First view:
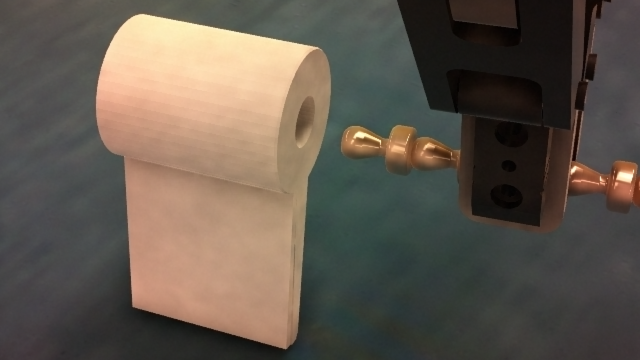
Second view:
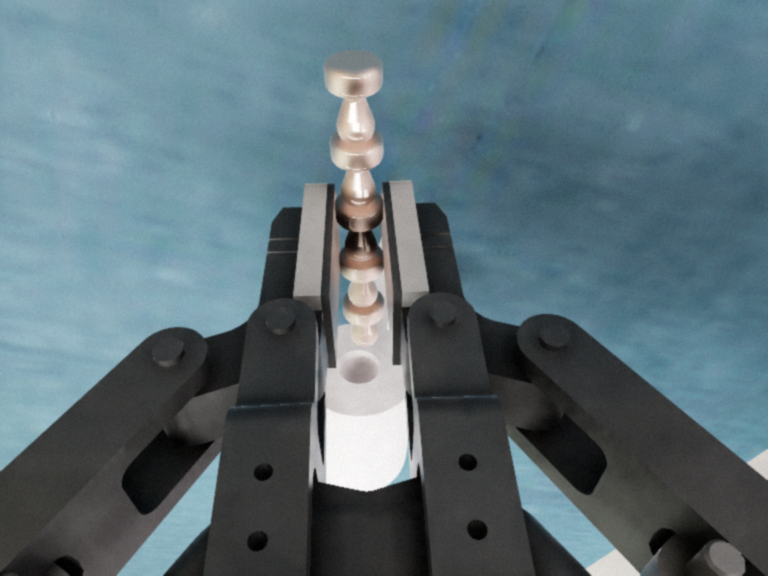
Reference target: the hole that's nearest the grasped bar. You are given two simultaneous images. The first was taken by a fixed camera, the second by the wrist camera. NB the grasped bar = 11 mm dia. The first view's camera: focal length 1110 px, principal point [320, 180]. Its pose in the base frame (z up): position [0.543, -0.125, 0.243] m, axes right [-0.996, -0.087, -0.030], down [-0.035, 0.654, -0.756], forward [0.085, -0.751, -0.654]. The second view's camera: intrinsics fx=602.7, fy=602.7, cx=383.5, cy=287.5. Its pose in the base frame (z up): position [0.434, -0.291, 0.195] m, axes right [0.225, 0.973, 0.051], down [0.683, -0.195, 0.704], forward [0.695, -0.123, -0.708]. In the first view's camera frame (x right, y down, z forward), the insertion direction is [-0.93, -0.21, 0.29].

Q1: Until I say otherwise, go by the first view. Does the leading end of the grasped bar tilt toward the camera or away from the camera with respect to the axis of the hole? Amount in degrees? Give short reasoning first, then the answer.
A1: If it were straight, the grasped bar would be seen about 74° from end-on
It's seen about 76° from end-on
Its back end leans 76 - 74 = 2° away from the camera, so its leading end points toward the camera
So: Toward, 2 degrees
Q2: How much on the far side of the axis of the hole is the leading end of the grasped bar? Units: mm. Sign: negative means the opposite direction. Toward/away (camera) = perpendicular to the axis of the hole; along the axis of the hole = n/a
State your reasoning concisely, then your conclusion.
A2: The first view: leading end at [343, 140], hole at [305, 121]
The second view: leading end at [364, 339], hole at [358, 366]
Let g be the gap along the axis, d the offset away from the first view's camera, and s the offset downward in the first view
s ≈ 2.5 mm
In the first view it looks 9.4 mm out along the axis: 0.95 g + 0.31 d = 9.4
In the second view it looks 1.4 mm across the axis (right is positive): -0.79 d + 0.61 s = 1.4
Solving: g = 9.8 mm, d = 0.2 mm
So: 0.2
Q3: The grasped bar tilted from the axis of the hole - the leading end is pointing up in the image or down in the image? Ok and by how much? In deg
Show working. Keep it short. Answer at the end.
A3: Leading end at [343, 140]
50 mm back along its center line: [566, 178]
If it were straight, that would be at [564, 188]
The difference has a component of 10.4 px up in the image
At about 4.68 px/mm, that's 10.4 / 4.68 = 2.2 mm
Its back end leans asin(2.2 / 50) = 3° that way, so its leading end points down in the image
So: Down, 3 degrees
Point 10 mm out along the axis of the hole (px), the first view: [346, 130]
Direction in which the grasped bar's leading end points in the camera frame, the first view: [-0.95, -0.17, 0.26]
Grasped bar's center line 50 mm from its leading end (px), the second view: [358, 193]
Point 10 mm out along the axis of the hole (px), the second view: [359, 344]
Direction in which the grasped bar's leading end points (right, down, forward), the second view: [0.00, 0.70, 0.71]
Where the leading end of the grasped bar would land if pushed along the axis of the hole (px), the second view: [363, 361]
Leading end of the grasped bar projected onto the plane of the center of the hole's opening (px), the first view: [303, 132]
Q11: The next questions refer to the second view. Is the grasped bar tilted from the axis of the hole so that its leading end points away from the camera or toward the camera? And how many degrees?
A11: Away, 1 degree
